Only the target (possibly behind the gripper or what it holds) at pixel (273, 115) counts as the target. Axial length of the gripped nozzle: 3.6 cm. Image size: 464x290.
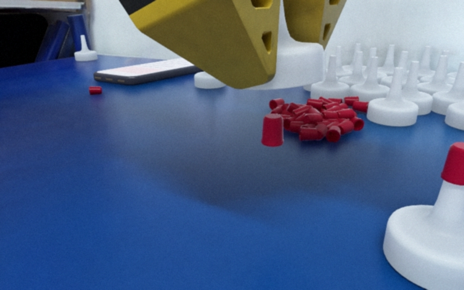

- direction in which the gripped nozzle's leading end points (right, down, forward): [0.10, 0.94, 0.32]
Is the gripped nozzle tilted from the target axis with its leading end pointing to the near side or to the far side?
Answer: near side
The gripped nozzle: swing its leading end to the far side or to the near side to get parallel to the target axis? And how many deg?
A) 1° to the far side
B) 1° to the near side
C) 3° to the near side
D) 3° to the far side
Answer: D
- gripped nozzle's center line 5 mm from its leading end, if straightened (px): [277, 66]
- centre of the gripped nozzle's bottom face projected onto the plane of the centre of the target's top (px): [276, 115]
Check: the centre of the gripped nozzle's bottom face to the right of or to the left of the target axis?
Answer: right
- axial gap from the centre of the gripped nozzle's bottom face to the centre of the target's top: 12.6 mm
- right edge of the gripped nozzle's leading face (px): [324, 77]
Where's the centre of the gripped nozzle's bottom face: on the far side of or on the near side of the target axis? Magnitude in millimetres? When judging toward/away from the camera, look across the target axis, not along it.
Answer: far side, 1.1 mm
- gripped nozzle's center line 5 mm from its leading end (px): [276, 66]
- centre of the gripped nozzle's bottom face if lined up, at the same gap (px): [274, 81]
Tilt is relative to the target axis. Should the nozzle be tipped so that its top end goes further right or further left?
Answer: right
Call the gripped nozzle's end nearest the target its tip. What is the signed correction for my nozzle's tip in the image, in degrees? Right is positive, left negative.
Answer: -5°
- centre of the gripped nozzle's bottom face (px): [277, 81]
